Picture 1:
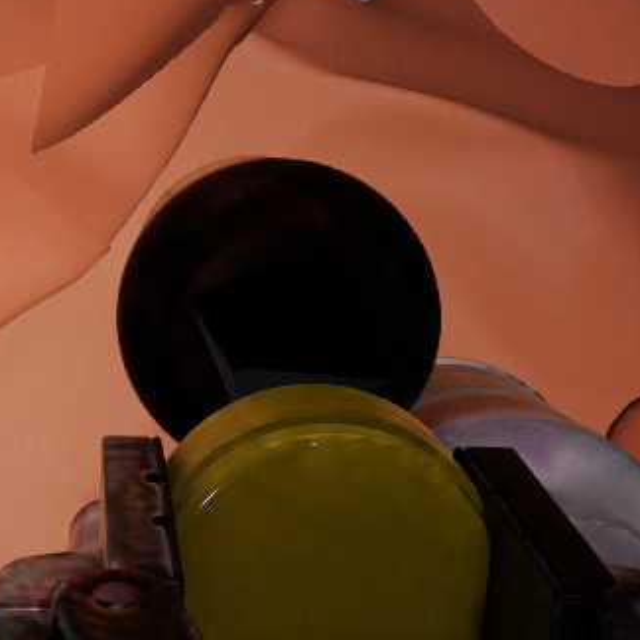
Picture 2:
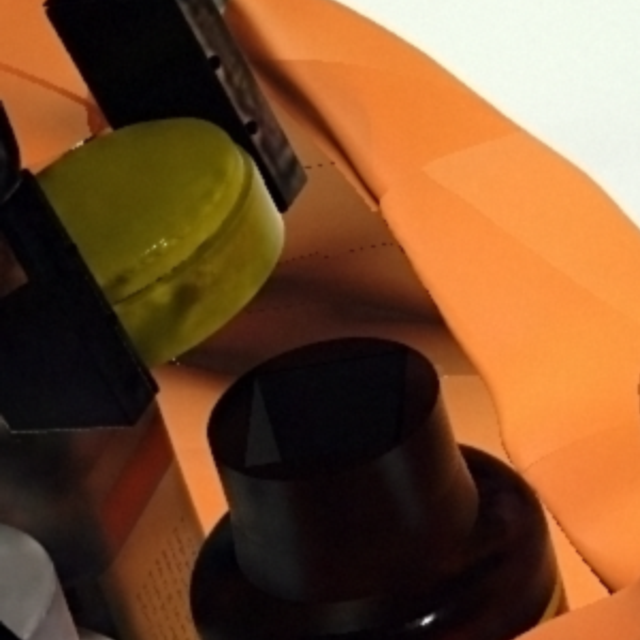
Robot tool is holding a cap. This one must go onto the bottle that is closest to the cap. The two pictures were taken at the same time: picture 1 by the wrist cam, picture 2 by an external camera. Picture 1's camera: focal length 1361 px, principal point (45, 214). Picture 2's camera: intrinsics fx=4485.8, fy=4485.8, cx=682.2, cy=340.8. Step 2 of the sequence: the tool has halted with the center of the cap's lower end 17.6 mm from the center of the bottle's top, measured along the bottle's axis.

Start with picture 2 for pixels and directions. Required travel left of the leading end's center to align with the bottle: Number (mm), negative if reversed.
-17
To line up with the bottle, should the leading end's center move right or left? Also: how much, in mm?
Right, 17 mm
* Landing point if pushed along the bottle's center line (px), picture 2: (181, 396)
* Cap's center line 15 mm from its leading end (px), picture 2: (95, 201)
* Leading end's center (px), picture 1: (306, 536)
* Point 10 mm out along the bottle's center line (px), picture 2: (304, 346)
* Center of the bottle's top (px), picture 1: (290, 343)
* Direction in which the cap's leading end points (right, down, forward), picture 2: [0.40, 0.76, 0.52]
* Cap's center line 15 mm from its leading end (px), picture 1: (328, 599)
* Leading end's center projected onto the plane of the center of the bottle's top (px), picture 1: (294, 499)
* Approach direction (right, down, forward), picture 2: [0.19, 0.81, 0.56]
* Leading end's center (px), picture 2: (148, 289)
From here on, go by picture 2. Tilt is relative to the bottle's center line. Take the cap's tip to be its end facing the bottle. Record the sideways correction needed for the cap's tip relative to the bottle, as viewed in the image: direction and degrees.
Left, 12°
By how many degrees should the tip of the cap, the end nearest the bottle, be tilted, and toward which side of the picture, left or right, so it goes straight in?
12° to the left
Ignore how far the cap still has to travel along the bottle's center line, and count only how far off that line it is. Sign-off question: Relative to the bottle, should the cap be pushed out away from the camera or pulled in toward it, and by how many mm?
In toward the camera, 12 mm
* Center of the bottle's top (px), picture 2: (322, 407)
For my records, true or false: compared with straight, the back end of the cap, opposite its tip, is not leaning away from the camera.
False
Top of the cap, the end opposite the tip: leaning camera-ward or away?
Away
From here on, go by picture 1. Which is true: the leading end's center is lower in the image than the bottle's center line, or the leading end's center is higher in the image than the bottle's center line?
Lower
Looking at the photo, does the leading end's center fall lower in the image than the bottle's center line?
Yes
